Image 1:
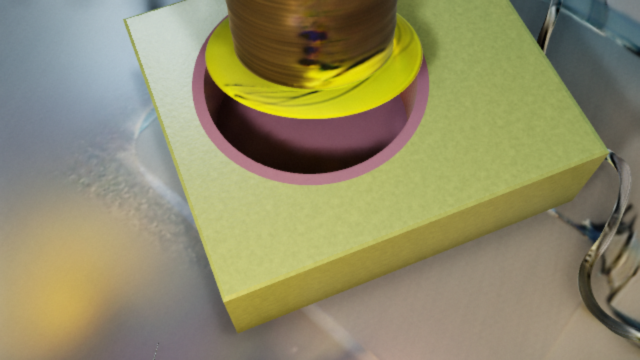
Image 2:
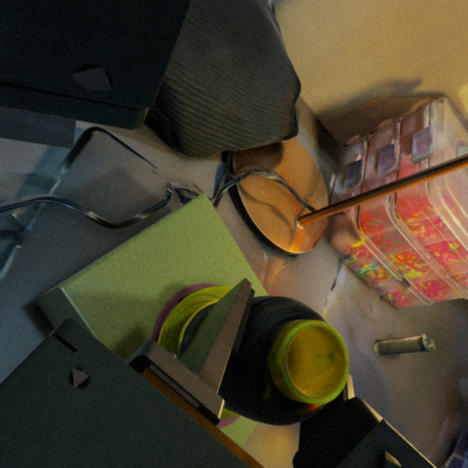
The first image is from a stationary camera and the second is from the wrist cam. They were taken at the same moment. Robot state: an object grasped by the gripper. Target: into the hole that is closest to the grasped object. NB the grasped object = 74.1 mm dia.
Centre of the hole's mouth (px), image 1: (310, 78)
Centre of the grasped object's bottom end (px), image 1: (314, 50)
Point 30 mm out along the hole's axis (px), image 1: (309, 25)
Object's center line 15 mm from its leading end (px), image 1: (313, 12)
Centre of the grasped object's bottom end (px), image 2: (221, 350)
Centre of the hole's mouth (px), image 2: (212, 352)
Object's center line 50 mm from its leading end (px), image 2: (258, 353)
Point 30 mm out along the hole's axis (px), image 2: (245, 348)
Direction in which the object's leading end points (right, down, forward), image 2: [-0.38, 0.22, 0.90]
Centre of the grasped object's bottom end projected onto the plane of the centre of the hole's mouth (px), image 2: (208, 351)
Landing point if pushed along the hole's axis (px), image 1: (314, 71)
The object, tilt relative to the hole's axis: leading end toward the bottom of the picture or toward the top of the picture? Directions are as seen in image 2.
Up
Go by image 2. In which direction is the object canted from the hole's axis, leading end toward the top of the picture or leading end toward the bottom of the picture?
Up
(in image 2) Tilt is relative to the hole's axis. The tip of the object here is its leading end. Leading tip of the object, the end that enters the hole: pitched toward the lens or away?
Away
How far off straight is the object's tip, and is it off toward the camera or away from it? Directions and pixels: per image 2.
19°, away from the camera
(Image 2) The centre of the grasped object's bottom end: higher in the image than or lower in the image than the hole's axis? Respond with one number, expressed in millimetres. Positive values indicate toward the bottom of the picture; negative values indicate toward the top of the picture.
-1
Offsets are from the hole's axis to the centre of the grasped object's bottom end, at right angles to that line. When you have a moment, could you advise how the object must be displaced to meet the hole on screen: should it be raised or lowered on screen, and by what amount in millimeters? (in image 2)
Lowered, 1 mm
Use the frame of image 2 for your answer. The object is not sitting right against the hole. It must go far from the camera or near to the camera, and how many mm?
Far from the camera, by 3 mm.
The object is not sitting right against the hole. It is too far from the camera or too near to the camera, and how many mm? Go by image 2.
Too near to the camera, by 3 mm.
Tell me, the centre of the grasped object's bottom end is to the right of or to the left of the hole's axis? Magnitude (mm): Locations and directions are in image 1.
Right, 1 mm
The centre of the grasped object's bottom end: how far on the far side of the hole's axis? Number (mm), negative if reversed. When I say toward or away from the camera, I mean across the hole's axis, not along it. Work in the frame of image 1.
3
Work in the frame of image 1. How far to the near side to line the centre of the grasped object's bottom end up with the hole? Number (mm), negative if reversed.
3
